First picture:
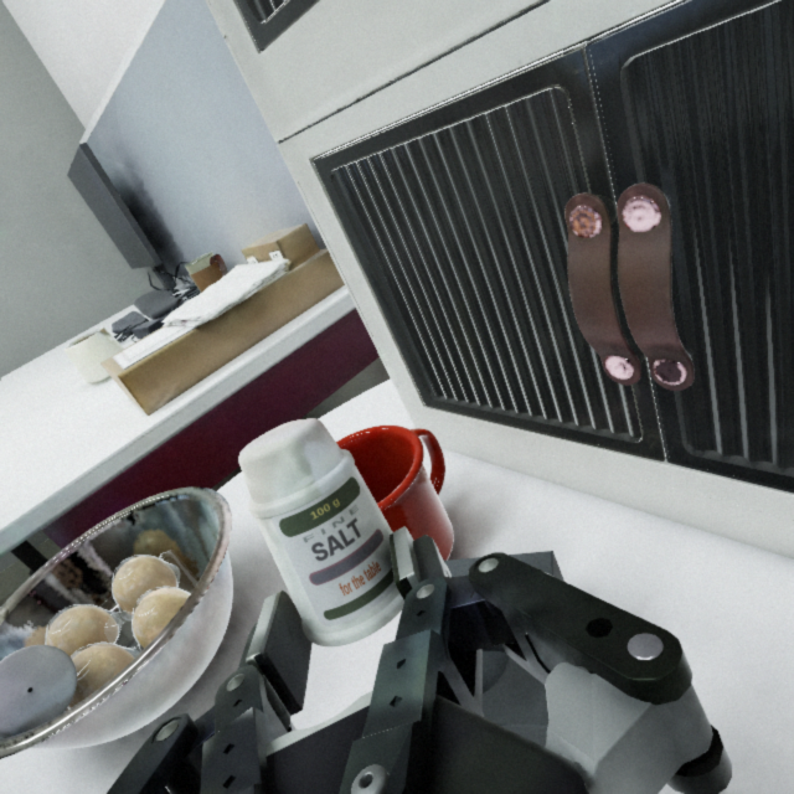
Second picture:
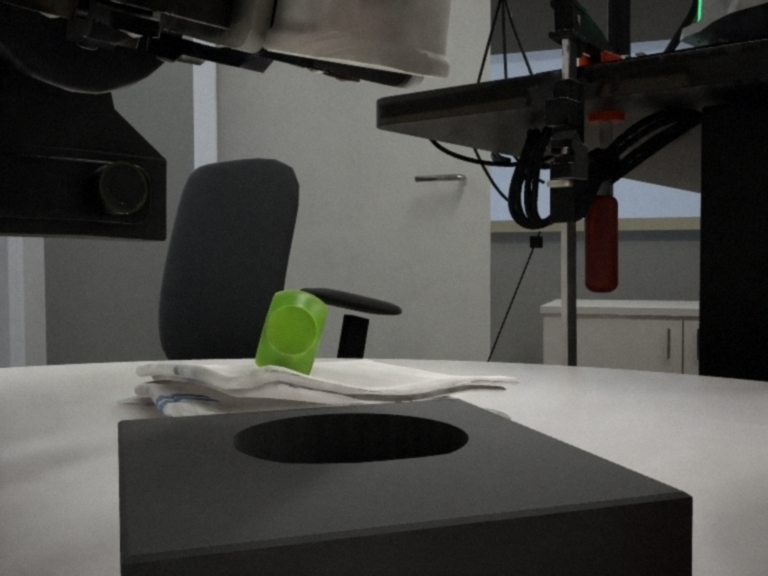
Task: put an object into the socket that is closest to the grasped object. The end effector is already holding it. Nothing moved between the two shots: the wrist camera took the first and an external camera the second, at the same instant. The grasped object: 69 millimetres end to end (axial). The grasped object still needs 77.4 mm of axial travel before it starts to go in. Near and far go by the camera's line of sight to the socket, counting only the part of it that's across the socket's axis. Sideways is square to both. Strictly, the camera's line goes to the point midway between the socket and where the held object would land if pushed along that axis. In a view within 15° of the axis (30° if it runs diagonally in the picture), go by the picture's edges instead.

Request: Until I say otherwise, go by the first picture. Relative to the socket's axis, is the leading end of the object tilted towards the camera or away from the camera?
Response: Towards

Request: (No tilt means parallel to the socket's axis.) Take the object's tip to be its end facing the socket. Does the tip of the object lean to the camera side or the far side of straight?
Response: It leans to the camera side, by 15°.

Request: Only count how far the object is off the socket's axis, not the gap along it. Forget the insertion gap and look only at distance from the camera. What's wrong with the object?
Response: Too close to the camera.

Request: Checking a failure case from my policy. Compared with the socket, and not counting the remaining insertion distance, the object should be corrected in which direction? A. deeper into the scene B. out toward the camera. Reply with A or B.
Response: A

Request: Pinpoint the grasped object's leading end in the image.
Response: (361, 599)

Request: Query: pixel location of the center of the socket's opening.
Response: (462, 649)

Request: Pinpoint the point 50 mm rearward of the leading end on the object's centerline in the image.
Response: (300, 480)

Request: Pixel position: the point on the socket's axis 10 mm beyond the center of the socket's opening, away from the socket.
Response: (455, 637)

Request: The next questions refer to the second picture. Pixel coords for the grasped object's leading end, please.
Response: (348, 65)

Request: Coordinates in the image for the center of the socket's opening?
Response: (350, 436)

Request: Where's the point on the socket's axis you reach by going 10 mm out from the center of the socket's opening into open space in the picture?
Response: (350, 384)

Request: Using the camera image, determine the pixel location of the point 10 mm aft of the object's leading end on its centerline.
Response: (355, 18)

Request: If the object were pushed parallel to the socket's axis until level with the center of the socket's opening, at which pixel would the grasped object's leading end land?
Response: (350, 408)

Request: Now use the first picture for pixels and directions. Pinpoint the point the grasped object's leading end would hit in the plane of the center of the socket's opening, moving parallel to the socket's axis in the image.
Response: (438, 709)

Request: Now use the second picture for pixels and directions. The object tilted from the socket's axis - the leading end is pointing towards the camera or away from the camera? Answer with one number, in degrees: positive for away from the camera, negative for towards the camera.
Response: 13
